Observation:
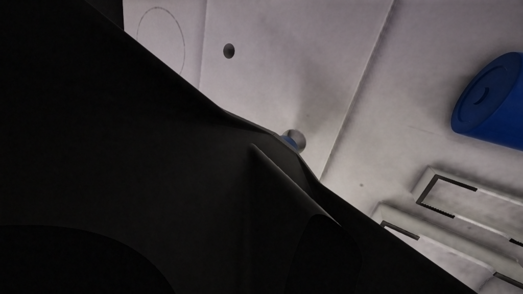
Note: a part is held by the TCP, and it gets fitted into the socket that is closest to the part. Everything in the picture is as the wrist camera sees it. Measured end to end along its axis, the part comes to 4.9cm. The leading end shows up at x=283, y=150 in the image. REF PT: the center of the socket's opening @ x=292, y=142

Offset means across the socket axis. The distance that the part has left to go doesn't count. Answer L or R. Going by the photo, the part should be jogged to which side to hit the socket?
L
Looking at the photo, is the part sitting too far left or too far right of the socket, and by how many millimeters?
Too far right, 2.5 mm
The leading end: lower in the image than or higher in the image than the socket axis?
higher
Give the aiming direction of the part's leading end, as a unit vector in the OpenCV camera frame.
[0.35, -0.19, 0.92]
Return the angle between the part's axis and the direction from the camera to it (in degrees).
18
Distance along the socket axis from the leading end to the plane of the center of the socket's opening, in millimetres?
24.9 mm
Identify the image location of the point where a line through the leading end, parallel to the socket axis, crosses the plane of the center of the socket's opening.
x=296, y=139
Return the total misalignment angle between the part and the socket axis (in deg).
8
